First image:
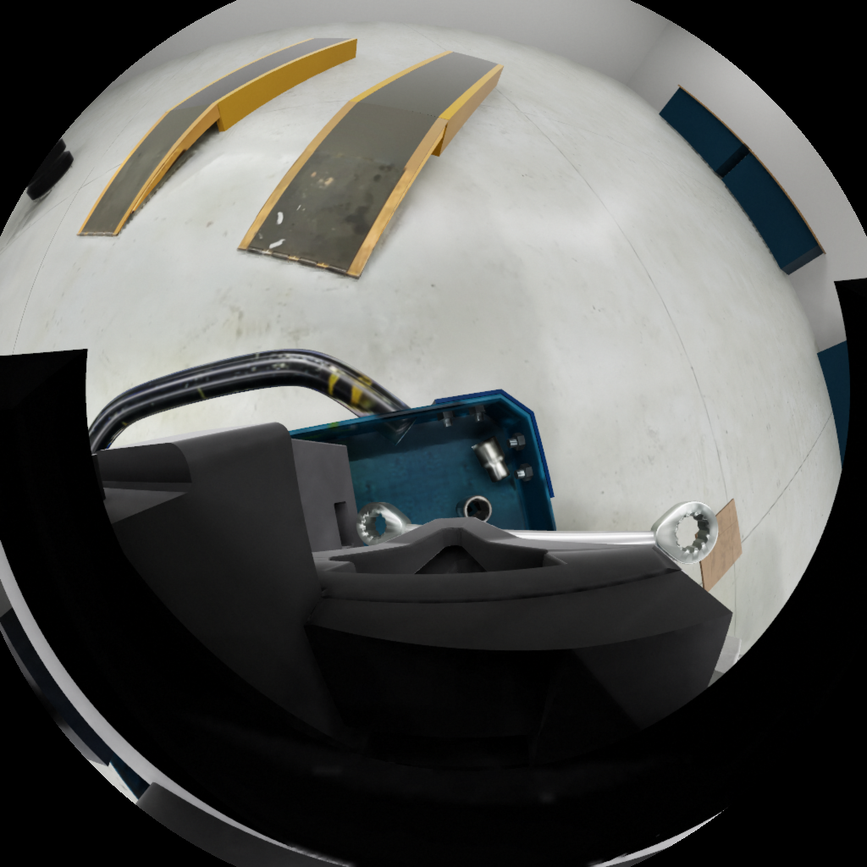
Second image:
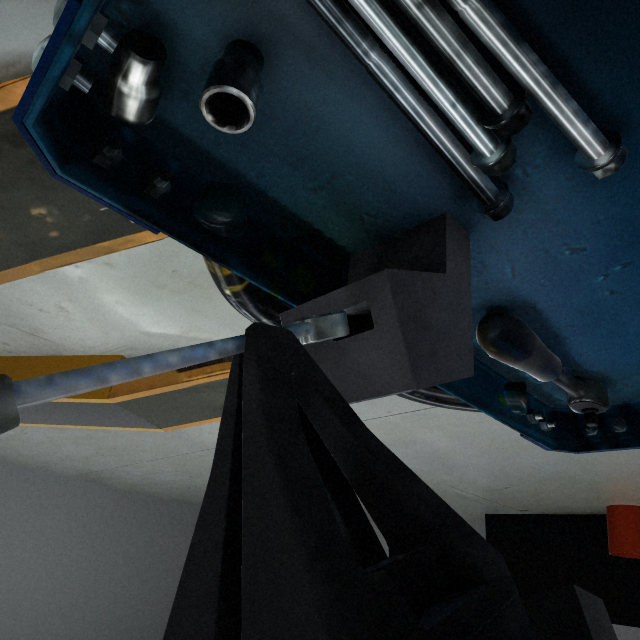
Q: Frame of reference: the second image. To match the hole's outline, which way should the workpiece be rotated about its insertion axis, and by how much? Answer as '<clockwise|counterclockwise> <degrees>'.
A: counterclockwise 8
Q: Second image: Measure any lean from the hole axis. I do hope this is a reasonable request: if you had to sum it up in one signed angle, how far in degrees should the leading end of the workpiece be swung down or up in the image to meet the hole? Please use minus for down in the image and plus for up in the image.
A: -5°
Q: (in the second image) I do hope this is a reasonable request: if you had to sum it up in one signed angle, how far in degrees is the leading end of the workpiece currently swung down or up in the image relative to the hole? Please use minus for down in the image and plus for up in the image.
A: +5°
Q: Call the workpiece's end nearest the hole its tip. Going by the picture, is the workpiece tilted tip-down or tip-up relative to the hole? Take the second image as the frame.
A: tip-up
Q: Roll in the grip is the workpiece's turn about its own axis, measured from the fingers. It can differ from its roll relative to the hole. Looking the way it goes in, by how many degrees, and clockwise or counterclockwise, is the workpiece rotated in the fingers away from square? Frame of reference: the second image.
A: It's rotated 20° clockwise away from square.
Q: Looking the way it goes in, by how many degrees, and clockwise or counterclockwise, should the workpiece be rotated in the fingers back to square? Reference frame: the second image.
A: It should be rotated 20° counterclockwise back to square.
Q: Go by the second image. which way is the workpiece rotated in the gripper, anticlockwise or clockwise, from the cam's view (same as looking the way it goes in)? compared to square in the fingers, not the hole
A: clockwise
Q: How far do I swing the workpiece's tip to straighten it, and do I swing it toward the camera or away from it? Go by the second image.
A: 12°, toward the camera
